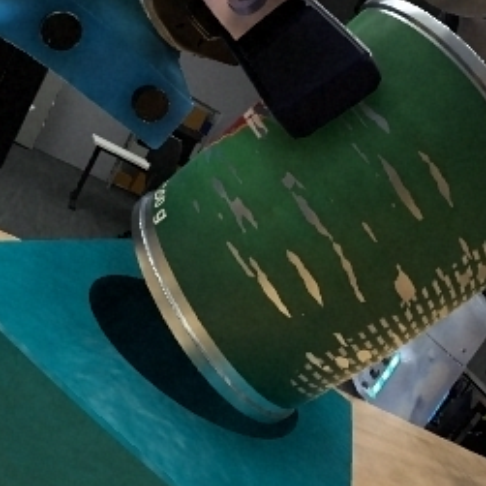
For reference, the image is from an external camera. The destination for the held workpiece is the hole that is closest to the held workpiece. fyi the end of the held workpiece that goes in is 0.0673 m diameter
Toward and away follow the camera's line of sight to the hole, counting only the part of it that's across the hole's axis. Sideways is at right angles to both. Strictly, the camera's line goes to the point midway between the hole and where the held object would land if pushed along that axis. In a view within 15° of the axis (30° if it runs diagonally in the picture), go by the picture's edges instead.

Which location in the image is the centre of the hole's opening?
(200, 346)
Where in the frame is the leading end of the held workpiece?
(221, 302)
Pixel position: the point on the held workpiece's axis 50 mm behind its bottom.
(381, 184)
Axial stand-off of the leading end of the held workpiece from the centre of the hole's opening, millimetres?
14.2 mm
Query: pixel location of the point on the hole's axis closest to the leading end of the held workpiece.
(229, 304)
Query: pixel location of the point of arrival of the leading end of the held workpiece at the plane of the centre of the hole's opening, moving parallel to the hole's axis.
(191, 345)
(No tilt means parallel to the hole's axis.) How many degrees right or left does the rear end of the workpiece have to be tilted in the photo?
21.3° left.
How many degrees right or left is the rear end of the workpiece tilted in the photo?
21.3° right.
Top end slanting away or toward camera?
toward
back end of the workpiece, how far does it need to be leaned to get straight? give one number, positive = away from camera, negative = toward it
+6.2°
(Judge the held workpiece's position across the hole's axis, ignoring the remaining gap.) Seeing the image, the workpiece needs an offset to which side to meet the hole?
The right
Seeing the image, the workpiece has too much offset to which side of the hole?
The left
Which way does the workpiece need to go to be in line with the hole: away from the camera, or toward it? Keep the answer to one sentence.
It needs to go away from the camera.
